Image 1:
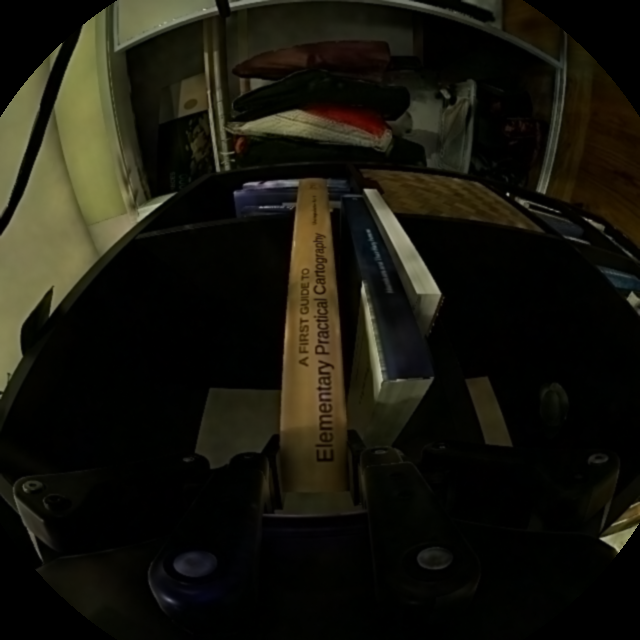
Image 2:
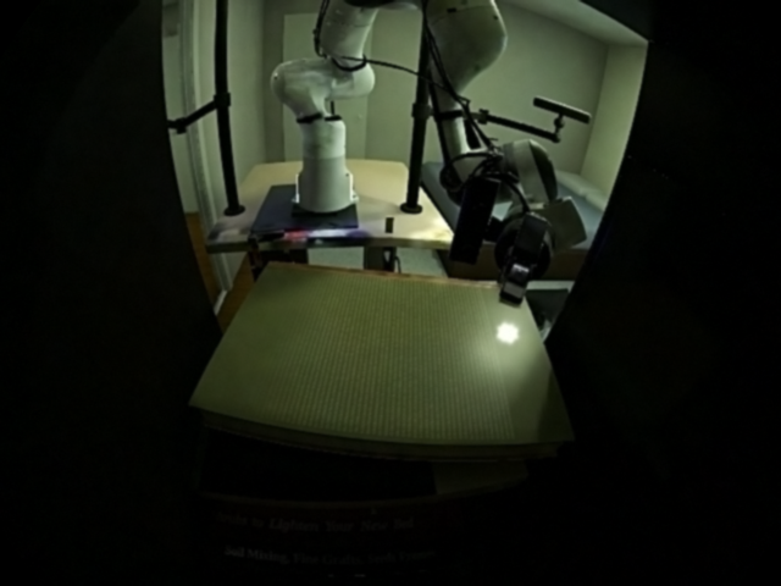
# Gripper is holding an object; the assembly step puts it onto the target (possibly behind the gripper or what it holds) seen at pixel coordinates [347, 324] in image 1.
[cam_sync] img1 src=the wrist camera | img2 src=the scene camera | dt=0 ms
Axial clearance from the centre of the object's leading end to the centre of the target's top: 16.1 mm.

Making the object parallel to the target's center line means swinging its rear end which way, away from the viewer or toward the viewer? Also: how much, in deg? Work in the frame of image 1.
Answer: 1° away
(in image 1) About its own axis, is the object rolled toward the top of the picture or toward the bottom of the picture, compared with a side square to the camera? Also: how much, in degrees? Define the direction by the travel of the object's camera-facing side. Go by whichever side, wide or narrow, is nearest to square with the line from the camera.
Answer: 33° up
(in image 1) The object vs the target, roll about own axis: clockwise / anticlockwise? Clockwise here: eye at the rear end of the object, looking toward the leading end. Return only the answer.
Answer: clockwise
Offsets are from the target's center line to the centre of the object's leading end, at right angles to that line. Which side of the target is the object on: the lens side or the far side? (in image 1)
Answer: the lens side
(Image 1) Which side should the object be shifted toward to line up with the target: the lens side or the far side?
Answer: the far side
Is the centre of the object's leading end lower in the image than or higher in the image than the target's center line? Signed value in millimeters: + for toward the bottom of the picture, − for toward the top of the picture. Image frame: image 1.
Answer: 7.9
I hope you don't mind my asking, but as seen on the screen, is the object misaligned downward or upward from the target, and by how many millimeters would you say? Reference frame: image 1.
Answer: Downward, 7.9 mm
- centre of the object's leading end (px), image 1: (332,334)
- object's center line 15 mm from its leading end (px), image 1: (314,334)
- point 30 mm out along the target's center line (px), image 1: (316,325)
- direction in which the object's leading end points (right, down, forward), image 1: [1.00, -0.02, 0.00]
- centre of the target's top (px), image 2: (354,389)
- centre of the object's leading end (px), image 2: (387,359)
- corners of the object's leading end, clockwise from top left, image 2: (273,282), (511,305), (556,456), (203,424)
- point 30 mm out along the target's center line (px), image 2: (354,366)
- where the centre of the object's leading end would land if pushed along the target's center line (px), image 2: (386,371)
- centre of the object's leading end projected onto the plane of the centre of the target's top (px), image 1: (351,333)
